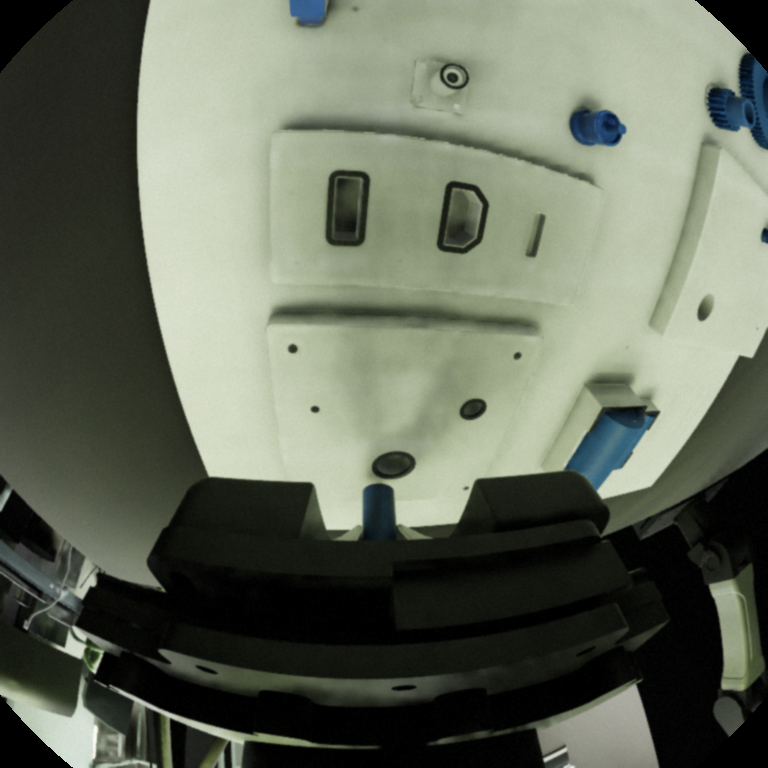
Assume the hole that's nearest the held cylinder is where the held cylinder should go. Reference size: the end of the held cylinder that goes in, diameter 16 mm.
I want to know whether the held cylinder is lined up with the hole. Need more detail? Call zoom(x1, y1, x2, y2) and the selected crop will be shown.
zoom(320, 410, 460, 550)
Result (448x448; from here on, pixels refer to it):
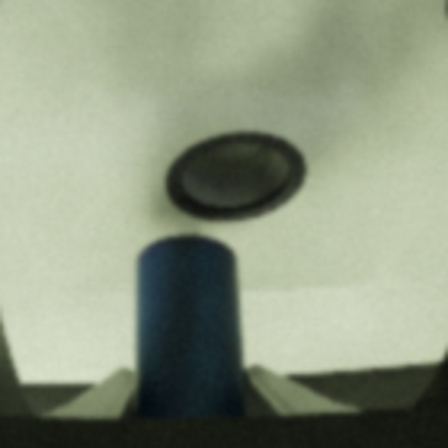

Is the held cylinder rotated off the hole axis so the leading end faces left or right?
Right

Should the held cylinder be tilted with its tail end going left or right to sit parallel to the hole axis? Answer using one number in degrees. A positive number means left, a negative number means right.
-4

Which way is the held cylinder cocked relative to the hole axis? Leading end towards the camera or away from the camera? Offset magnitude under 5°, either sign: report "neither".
neither

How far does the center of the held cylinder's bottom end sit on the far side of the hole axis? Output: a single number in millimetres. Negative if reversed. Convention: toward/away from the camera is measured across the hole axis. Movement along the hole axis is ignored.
8.3

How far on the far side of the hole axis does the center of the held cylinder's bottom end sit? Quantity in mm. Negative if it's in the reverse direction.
8.3
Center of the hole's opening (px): (236,179)
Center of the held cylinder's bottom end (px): (186,261)
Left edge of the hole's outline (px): (181,186)
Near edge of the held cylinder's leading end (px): (181,232)
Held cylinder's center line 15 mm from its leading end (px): (188,342)
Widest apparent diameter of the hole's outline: 109 px
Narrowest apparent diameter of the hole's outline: 67 px
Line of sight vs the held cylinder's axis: 55°
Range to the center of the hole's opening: 17.2 cm
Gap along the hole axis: 8.7 mm
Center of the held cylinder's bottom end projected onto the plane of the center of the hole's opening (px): (181,218)
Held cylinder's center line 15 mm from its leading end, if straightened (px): (196,342)
